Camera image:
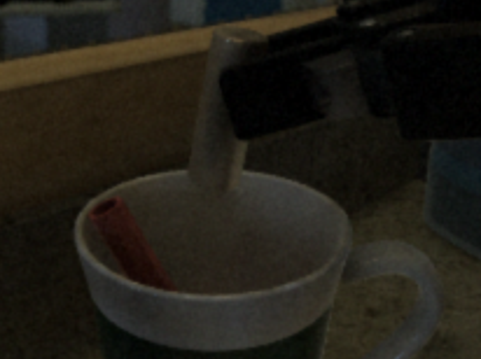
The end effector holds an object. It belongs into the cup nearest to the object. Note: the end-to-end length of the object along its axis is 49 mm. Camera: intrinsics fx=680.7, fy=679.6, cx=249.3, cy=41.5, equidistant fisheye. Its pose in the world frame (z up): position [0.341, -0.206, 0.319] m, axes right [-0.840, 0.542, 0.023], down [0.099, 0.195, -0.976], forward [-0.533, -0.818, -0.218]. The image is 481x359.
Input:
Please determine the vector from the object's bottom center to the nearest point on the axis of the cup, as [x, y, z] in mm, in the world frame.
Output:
[-2.1, -3.3, 0.0]

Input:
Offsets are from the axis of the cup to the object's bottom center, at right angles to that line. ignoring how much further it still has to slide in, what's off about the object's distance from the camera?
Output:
it's too close

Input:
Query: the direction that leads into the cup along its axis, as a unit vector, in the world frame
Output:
[0.00, 0.00, -1.00]

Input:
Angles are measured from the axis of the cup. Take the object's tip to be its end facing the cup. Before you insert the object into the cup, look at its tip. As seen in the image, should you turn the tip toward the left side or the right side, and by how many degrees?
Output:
The right side, 9 degrees

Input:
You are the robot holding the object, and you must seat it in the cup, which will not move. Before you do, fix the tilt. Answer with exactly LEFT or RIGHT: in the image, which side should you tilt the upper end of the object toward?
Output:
LEFT

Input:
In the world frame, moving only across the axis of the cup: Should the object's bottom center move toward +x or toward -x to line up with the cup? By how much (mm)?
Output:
-x, 2.1 mm

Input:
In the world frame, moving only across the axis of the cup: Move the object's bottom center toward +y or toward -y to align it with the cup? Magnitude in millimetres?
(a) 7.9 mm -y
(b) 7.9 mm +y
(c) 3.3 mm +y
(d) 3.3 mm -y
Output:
d

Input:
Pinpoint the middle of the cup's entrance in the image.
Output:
(213, 222)

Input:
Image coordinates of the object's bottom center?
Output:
(213, 179)

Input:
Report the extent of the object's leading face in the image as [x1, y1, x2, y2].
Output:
[187, 167, 239, 192]

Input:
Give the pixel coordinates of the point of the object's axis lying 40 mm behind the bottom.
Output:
(235, 60)

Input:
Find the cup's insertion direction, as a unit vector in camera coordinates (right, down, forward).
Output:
[-0.02, 0.98, 0.22]

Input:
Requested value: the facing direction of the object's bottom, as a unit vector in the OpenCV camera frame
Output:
[-0.19, 0.95, 0.25]

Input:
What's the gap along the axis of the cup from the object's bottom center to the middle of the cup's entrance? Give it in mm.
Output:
17.5 mm

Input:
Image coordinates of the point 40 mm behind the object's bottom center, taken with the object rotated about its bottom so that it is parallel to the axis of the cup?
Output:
(214, 57)

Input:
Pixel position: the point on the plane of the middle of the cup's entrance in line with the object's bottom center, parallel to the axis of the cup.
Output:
(213, 228)

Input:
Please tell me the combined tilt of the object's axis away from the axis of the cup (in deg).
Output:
10°
